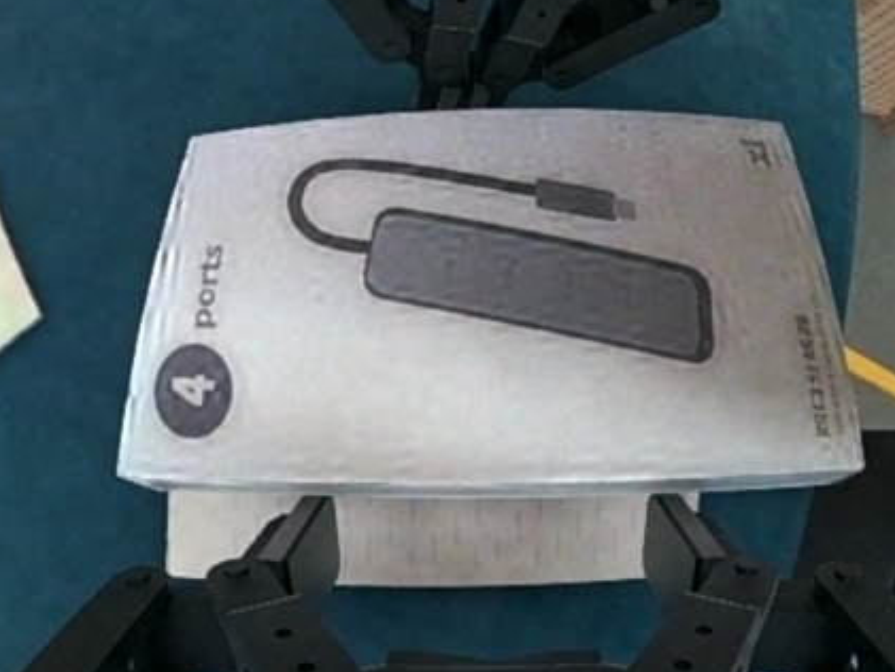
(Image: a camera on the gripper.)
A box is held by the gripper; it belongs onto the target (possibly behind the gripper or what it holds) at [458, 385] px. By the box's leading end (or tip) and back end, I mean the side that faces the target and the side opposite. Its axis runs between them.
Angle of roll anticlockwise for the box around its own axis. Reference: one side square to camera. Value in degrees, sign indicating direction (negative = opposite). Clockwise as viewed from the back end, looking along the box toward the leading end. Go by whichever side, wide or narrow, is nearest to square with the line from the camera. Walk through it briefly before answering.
Across its leading end, its midline runs from (182, 314) to (811, 305)
Square to the camera, that would run from (181, 321) to (809, 299)
So it's rolled about 1° clockwise
=> -1
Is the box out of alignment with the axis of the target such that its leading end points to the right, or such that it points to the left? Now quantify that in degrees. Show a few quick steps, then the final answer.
Leading end at (495, 302)
20 mm back along its center line: (494, 267)
If it were straight, that would be at (515, 287)
The difference has a component of 19.6 px to the left
At about 3.81 px/mm, that's 19.6 / 3.81 = 5.1 mm
Its back end leans asin(5.1 / 20) = 15° that way, so its leading end points to the right
=> right, 15°
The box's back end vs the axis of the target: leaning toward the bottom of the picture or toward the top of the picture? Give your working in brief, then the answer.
Leading end at (495, 302)
20 mm back along its center line: (494, 267)
If it were straight, that would be at (515, 287)
The difference has a component of 19.9 px toward the top of the picture
At about 3.82 px/mm, that's 19.9 / 3.82 = 5.2 mm
Its back end leans asin(5.2 / 20) = 15° that way, so its leading end points toward the bottom of the picture
=> up
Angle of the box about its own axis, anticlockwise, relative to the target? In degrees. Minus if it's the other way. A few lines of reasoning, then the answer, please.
Across its leading end, its midline runs from (182, 314) to (811, 305)
Matched to the target, that would run from (183, 311) to (811, 309)
So it's rolled about 1° anticlockwise
=> 1
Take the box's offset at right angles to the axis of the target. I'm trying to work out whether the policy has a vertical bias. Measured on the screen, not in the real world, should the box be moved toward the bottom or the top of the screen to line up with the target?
Bottom
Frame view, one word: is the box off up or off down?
up
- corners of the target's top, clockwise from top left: (195, 172), (701, 229), (696, 574), (166, 577)
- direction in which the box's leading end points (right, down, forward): [0.02, 0.32, 0.95]
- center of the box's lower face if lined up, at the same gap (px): (496, 372)
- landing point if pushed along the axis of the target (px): (457, 331)
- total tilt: 21°
